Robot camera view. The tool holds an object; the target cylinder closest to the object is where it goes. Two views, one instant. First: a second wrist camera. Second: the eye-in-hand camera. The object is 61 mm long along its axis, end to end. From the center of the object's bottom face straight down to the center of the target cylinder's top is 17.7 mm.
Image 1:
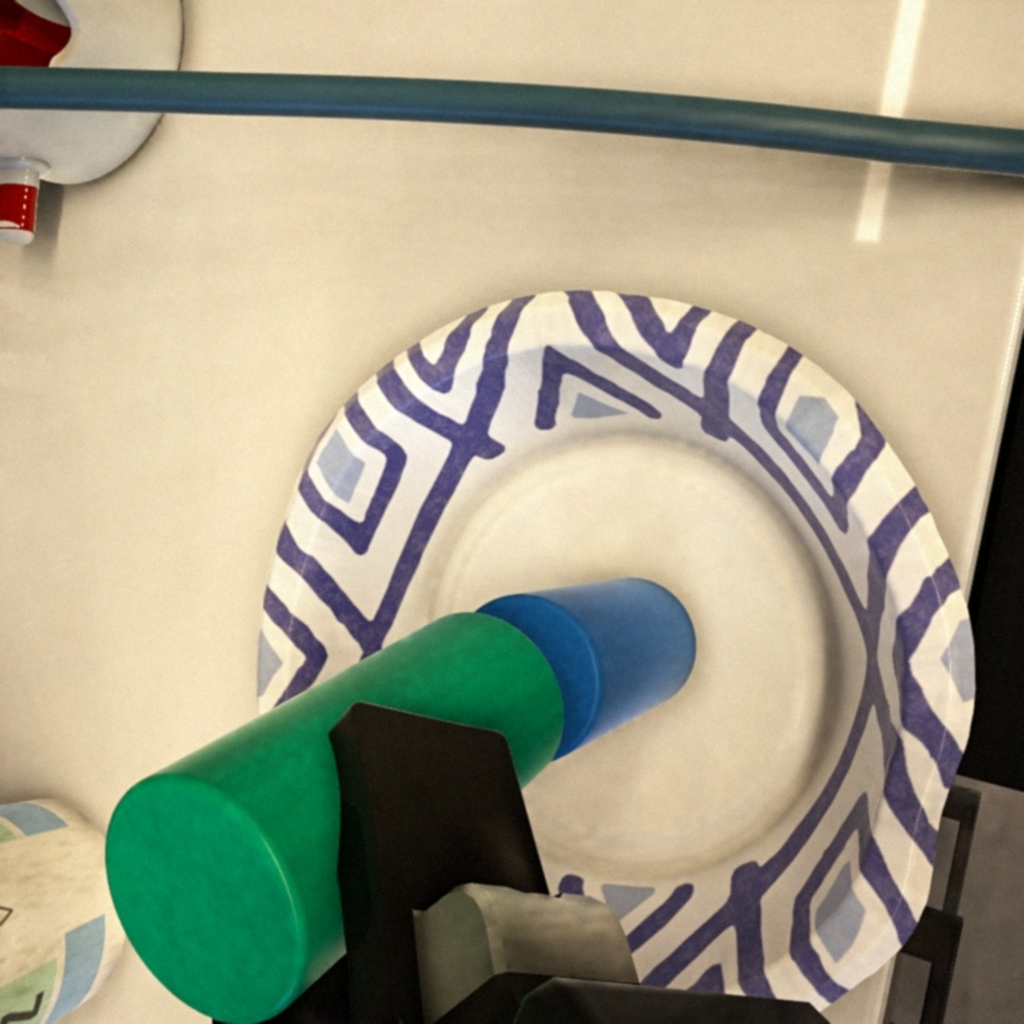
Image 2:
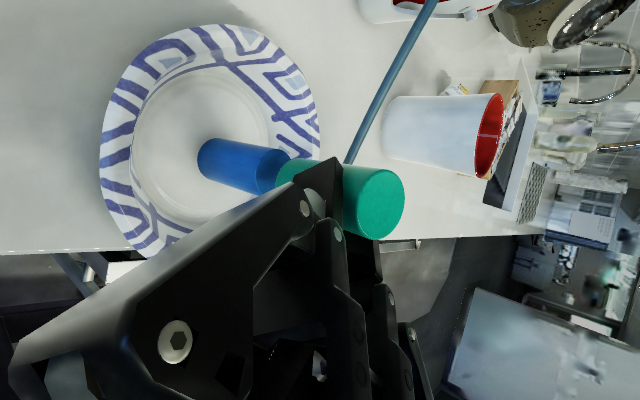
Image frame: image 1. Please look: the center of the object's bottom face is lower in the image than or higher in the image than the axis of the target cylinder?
lower
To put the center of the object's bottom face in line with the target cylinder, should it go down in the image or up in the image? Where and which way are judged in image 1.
up
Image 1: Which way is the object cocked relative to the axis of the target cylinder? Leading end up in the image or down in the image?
up
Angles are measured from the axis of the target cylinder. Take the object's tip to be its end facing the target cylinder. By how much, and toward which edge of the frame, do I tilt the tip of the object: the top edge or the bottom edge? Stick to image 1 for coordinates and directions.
10.6° toward the bottom edge
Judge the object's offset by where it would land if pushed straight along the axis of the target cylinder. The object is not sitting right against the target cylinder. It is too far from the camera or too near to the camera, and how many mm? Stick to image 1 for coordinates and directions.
Too near to the camera, by 2 mm.
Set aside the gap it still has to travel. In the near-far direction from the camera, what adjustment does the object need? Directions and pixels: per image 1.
Move it farther from the camera.
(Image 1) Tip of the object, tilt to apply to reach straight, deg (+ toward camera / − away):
-7.8°
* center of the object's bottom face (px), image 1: [483, 698]
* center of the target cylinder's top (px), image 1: [519, 680]
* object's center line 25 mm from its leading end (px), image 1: [390, 764]
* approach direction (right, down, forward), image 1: [0.43, 0.01, 0.90]
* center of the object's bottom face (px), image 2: [297, 184]
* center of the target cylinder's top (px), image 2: [275, 174]
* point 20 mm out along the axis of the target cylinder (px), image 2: [301, 181]
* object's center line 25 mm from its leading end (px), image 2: [326, 191]
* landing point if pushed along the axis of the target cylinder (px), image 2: [275, 178]
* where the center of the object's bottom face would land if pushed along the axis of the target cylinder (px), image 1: [530, 682]
